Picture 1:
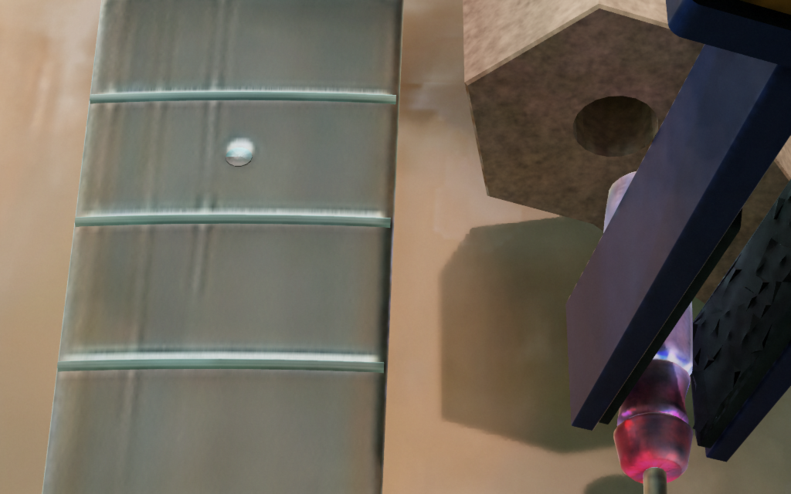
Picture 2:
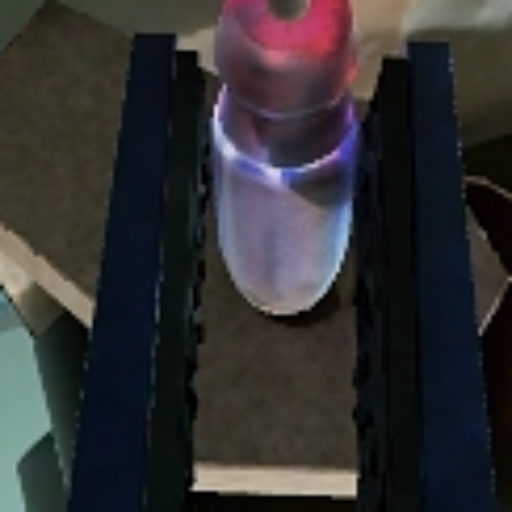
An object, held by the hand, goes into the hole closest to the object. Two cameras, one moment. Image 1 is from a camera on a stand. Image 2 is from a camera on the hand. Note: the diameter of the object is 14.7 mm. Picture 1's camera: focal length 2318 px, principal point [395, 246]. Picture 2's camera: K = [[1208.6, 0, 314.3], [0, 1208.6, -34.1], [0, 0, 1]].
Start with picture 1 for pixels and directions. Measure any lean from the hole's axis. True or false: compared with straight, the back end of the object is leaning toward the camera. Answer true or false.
false
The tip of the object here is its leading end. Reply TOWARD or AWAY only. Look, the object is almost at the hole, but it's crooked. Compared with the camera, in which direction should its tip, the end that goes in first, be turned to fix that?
AWAY
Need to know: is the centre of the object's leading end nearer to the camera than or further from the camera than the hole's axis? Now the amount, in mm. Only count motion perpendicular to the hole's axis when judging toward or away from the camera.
nearer, 3 mm
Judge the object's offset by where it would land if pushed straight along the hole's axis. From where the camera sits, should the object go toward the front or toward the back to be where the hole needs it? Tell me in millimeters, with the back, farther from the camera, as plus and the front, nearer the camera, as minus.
+3 mm
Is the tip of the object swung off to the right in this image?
Yes.
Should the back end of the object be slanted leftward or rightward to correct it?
It should be slanted rightward.
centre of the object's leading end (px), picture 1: [643, 187]
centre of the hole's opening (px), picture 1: [615, 126]
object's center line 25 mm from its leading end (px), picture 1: [648, 306]
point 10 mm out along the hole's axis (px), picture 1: [618, 165]
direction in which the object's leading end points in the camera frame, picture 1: [0.03, -0.82, 0.57]
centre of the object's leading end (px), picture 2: [283, 267]
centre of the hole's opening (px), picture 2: [297, 269]
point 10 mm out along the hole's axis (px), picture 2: [300, 250]
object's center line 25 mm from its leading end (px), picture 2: [284, 176]
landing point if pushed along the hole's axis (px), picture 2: [279, 301]
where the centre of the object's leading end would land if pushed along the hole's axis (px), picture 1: [637, 113]
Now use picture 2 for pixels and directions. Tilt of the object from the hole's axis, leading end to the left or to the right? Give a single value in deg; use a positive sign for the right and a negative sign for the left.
1
